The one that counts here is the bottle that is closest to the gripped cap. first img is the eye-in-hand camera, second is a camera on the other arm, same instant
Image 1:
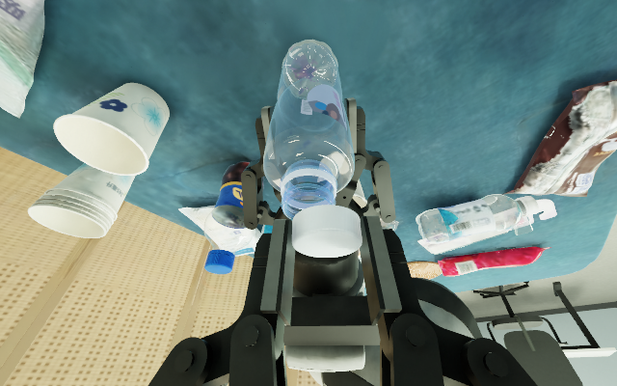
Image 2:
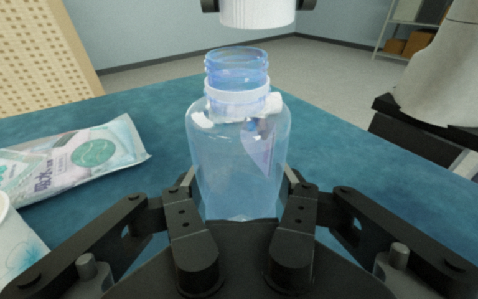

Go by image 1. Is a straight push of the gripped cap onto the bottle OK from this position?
Not yet. Swing the gripped cap's rear end 5° toward the camera, pivoting on its leading end. Shift the gripped cap 8.7 mm left and 6.8 mm away from the camera. Then push it straight on.
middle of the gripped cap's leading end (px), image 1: [325, 222]
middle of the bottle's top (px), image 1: [308, 210]
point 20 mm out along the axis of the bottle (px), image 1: [307, 244]
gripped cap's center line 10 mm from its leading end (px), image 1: [326, 242]
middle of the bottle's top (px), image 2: [236, 53]
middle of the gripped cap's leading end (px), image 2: [256, 19]
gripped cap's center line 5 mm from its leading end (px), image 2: [256, 5]
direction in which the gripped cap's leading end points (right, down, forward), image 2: [0.03, 0.72, 0.69]
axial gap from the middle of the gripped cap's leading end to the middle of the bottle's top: 11.9 mm
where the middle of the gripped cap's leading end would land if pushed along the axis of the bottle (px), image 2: [255, 49]
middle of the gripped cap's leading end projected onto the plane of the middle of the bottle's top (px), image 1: [325, 202]
